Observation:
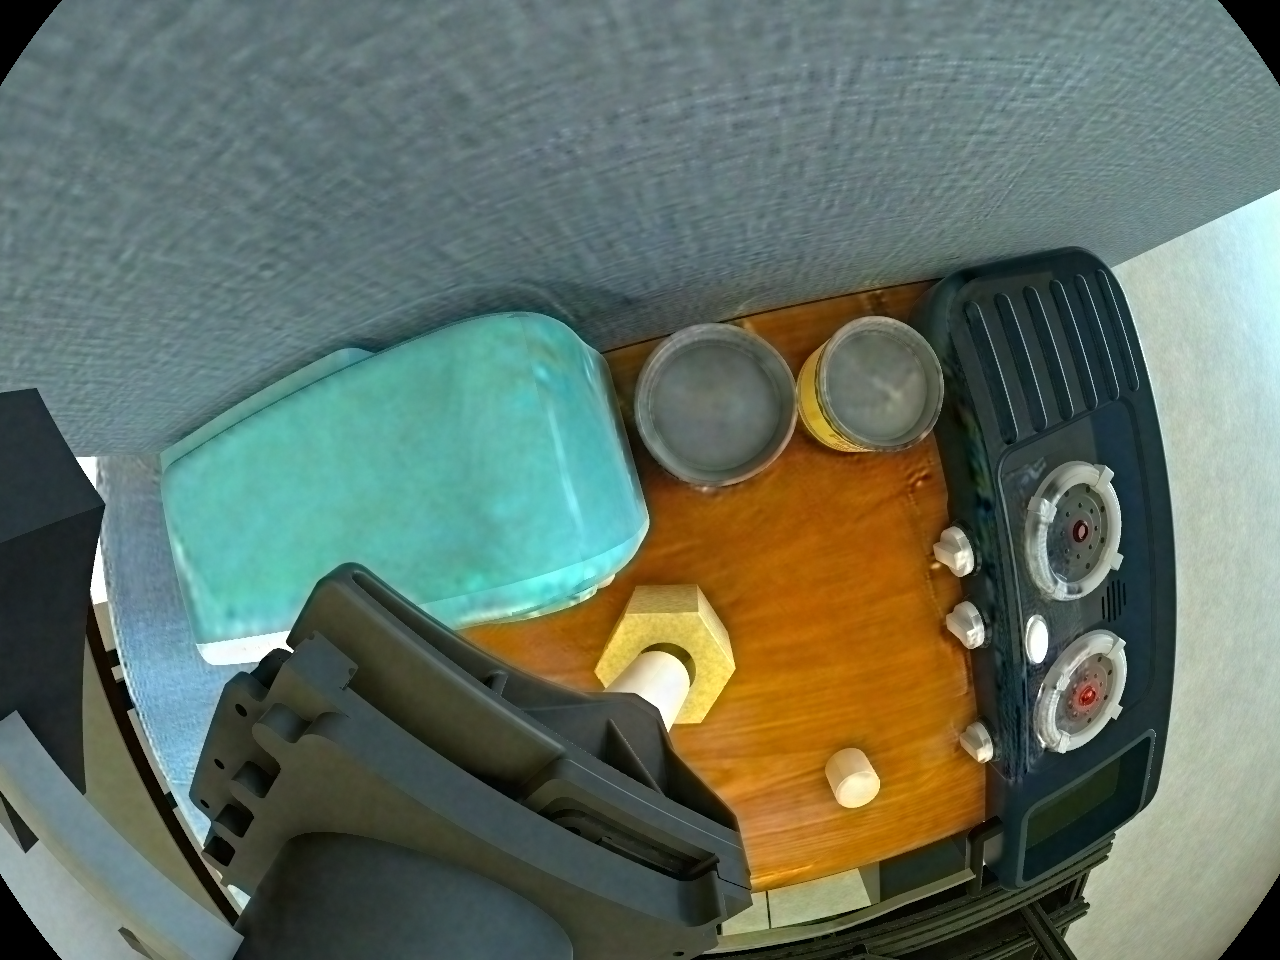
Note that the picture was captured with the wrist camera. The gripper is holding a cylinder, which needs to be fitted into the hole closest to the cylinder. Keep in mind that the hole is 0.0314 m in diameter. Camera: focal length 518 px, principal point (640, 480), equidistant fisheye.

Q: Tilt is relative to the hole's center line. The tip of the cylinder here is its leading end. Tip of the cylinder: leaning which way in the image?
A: Right
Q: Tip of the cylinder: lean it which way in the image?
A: Left
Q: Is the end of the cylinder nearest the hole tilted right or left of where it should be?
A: right
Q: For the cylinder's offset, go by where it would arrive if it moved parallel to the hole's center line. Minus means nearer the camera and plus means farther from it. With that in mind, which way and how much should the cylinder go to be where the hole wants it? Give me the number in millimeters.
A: +1.0 mm
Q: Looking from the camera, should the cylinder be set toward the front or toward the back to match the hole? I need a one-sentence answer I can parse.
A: It should be set toward the back.
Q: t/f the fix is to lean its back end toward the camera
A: false
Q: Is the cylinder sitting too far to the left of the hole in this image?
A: Yes
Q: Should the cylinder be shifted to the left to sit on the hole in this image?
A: No
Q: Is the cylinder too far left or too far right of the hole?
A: left
